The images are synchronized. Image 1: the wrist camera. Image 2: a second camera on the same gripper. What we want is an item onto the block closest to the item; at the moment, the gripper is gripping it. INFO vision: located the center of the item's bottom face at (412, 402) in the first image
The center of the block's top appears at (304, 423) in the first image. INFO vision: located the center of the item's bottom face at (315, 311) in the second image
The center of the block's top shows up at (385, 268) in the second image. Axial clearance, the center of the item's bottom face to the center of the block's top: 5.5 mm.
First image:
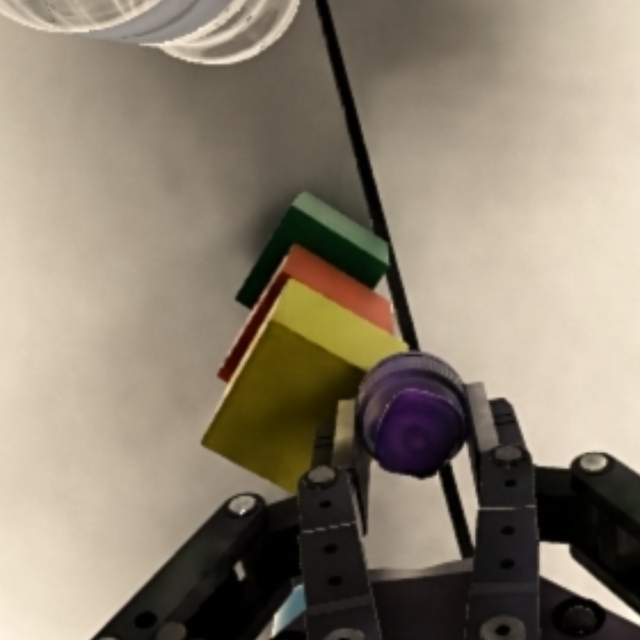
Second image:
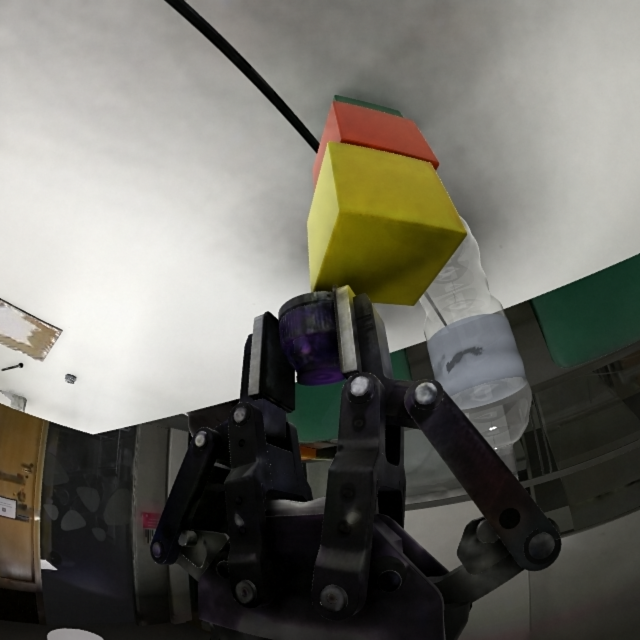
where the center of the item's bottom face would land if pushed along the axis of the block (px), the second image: (315, 300)
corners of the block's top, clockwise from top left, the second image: (339, 210), (469, 233), (414, 307), (310, 299)
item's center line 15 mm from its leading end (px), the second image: (319, 344)
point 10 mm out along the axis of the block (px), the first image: (300, 438)

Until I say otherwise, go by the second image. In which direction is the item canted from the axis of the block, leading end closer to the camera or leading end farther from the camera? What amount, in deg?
4° closer

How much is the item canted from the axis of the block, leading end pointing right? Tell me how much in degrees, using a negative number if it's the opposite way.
-2

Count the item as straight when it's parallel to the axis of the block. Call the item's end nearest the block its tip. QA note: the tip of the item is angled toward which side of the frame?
Left
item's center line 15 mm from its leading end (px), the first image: (413, 421)

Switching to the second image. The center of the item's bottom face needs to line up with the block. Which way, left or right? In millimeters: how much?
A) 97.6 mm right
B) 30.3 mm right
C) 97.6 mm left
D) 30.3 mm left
B

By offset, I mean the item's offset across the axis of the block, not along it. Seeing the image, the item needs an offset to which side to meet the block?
The right
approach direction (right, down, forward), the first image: [-0.05, -0.24, 0.97]
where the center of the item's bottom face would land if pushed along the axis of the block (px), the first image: (411, 394)

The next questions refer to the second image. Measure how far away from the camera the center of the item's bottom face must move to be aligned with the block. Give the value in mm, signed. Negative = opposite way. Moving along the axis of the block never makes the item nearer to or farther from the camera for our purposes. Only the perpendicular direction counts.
-15.5

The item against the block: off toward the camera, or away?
away
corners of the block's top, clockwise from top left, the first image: (270, 317), (416, 399), (335, 517), (198, 445)
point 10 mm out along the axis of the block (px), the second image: (390, 288)

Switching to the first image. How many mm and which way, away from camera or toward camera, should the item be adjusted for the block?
11.8 mm away from the camera.
